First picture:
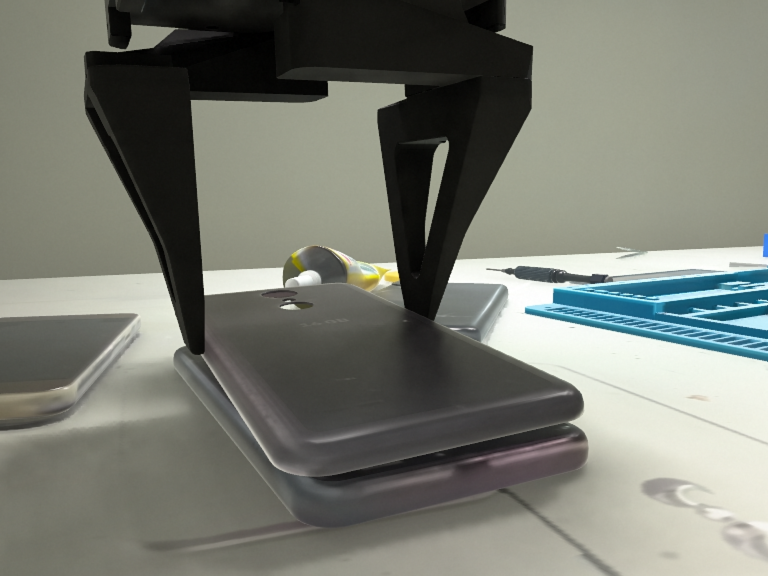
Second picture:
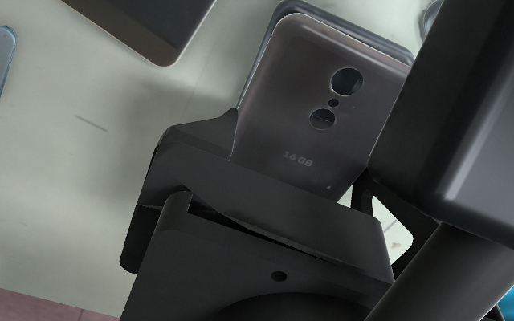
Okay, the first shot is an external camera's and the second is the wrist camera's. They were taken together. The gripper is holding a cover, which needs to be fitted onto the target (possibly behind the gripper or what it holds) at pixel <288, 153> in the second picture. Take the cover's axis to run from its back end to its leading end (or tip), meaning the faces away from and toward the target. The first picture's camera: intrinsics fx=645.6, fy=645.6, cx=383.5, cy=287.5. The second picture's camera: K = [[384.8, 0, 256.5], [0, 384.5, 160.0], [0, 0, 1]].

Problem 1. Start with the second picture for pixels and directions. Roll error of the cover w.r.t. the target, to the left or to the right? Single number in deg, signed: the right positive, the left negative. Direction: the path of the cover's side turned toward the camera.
2
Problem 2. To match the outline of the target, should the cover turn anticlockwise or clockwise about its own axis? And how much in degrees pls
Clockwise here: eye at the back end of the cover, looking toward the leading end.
2° anticlockwise
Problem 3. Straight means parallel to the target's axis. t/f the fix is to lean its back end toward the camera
true
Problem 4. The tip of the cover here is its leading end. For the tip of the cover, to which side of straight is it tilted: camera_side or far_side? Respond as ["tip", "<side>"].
["tip", "camera_side"]
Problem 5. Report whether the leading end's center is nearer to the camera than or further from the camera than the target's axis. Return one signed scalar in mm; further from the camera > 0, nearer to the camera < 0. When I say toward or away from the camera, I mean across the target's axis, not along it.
0.4
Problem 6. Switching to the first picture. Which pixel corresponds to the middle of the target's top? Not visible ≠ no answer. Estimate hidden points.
[332, 377]
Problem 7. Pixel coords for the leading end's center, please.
[331, 348]
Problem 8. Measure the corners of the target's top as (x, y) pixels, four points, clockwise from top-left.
[171, 345], [343, 328], [602, 431], [306, 496]
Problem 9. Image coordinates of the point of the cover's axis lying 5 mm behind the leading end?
[331, 331]
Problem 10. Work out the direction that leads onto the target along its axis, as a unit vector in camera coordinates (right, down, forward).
[0.01, 0.99, 0.12]
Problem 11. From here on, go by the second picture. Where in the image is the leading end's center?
[287, 163]
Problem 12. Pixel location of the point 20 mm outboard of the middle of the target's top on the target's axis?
[289, 176]
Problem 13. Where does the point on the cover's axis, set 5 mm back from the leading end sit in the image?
[286, 170]
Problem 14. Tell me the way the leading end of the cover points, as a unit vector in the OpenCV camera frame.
[0.10, -0.64, 0.76]
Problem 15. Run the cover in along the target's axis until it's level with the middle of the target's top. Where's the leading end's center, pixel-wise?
[286, 153]
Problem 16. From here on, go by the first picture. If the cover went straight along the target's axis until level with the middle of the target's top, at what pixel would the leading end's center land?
[332, 378]
